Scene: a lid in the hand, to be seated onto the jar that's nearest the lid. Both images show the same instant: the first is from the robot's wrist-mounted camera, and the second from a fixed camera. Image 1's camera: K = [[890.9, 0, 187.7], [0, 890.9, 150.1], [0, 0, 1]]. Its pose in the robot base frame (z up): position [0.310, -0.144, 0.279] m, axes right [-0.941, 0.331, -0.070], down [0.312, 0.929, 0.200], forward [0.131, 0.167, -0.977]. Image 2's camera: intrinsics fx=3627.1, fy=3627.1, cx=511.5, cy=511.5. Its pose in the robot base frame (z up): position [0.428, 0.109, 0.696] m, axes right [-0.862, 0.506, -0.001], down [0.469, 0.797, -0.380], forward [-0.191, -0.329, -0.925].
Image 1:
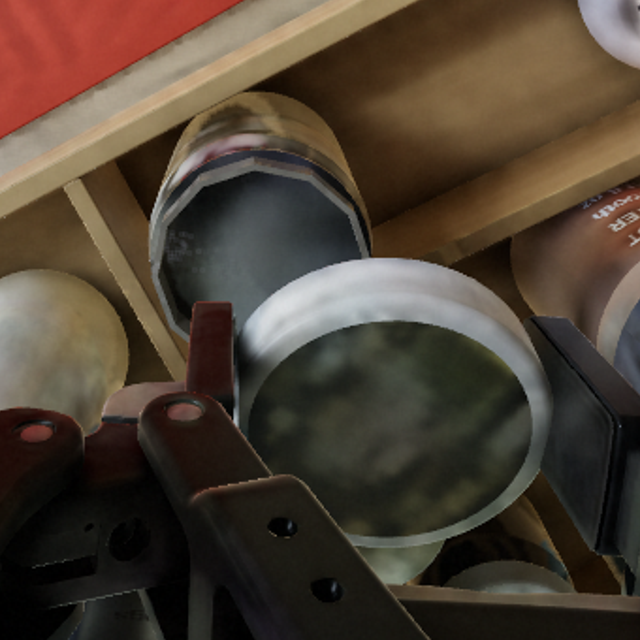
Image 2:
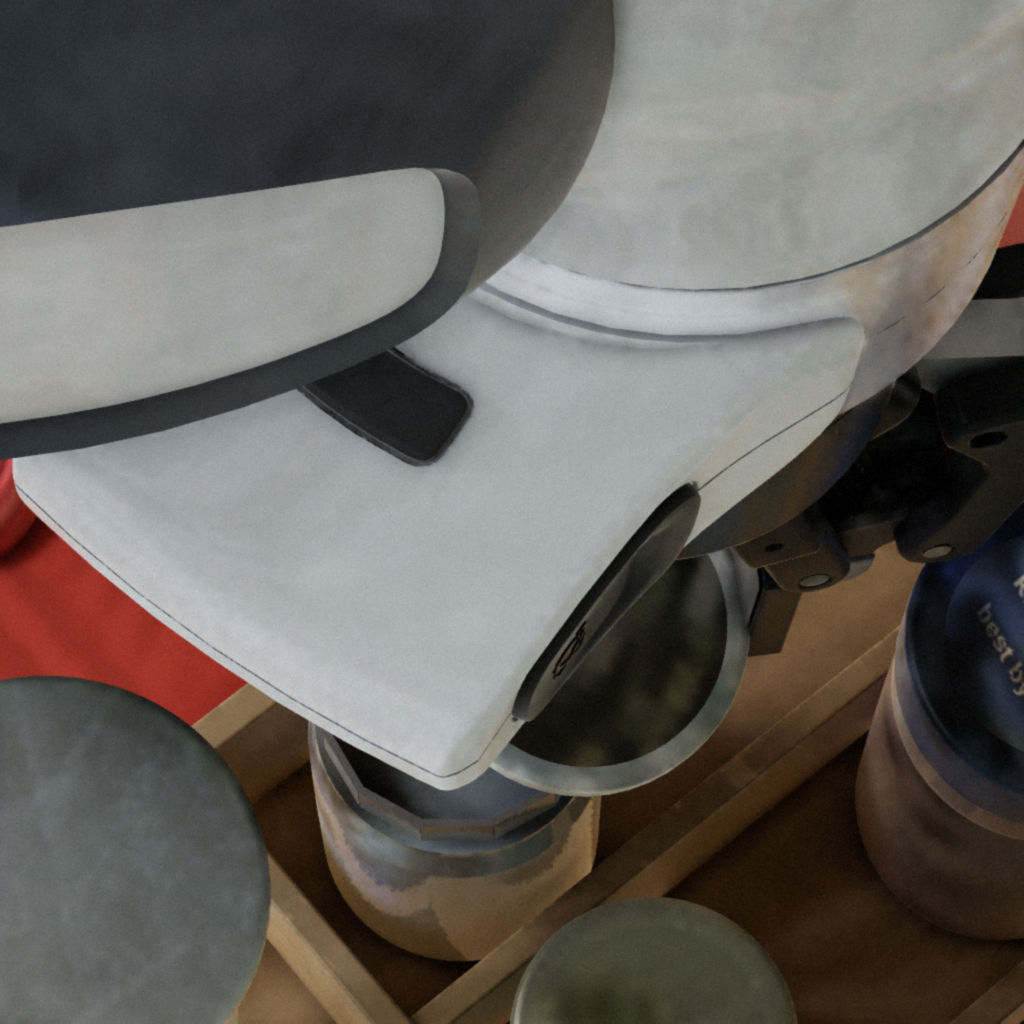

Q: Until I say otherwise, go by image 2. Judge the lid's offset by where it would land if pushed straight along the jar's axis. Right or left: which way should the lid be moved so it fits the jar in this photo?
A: left

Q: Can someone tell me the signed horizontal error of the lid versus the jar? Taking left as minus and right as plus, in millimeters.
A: +21 mm

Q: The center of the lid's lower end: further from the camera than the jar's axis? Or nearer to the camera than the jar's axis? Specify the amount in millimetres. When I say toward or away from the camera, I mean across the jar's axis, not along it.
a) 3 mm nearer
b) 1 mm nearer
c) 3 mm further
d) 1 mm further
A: a

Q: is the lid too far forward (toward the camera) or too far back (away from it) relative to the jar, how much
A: too far forward, 3 mm

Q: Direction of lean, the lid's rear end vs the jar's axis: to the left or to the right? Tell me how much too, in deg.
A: Right, 3°

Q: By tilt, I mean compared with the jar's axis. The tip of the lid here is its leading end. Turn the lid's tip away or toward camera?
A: toward

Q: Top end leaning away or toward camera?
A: toward
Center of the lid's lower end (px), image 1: (377,387)
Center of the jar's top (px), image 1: (260,271)
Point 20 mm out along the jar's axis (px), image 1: (261,305)
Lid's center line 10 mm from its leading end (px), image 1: (385,427)
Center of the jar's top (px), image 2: (456,698)
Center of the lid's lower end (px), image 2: (580,631)
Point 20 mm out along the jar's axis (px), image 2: (454,659)
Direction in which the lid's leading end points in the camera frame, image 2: [-0.05, 0.15, 0.99]
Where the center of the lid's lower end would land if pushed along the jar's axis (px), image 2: (576,712)
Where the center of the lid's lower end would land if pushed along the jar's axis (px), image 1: (352,302)

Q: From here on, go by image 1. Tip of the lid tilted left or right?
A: Right

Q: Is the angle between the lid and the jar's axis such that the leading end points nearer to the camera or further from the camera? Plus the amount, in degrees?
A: Nearer, 14°

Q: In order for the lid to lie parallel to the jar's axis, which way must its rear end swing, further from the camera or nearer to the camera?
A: Nearer

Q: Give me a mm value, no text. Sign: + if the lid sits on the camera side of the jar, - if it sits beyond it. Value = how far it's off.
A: -10

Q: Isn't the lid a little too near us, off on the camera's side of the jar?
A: No
